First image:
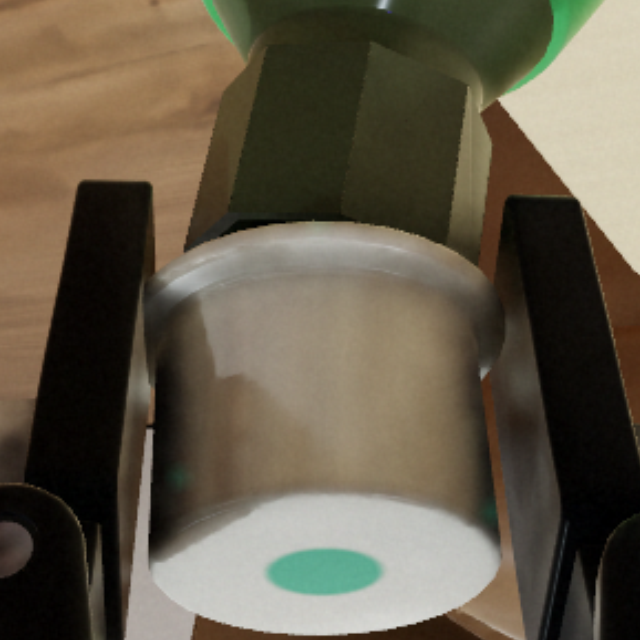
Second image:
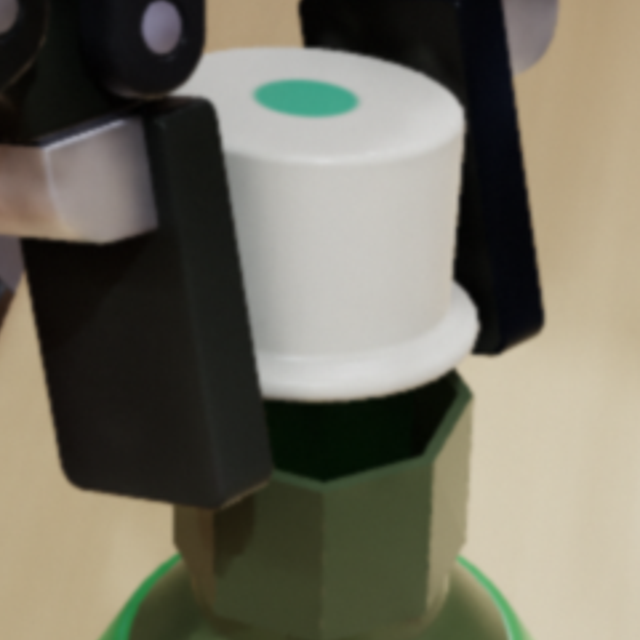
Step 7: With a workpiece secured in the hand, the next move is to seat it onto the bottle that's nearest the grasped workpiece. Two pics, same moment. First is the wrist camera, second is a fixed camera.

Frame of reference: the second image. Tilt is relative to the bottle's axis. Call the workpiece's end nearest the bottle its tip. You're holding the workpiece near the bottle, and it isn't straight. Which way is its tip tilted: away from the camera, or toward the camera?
toward

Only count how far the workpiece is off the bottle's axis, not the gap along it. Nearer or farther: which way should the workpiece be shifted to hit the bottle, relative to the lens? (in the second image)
Nearer

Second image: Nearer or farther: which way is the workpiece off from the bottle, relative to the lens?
Farther

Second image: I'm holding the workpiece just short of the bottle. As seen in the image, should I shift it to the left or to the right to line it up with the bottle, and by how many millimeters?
To the right, 3.1 mm

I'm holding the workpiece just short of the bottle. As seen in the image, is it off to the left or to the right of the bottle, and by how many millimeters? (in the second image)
To the left, 3.1 mm

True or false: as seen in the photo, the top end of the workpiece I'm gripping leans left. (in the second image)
False

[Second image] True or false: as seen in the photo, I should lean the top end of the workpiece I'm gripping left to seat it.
True
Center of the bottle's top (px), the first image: [325, 281]
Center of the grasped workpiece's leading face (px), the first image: [314, 325]
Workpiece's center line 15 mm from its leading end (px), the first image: [321, 476]
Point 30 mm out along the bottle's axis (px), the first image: [268, 589]
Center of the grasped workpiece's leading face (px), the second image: [291, 323]
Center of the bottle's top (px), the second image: [322, 393]
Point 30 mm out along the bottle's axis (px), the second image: [327, 142]
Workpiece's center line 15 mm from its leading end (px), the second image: [301, 180]
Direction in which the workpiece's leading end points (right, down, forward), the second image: [-0.10, 0.92, 0.38]
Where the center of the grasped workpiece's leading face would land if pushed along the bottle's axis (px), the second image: [291, 376]
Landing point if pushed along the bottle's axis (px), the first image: [326, 262]
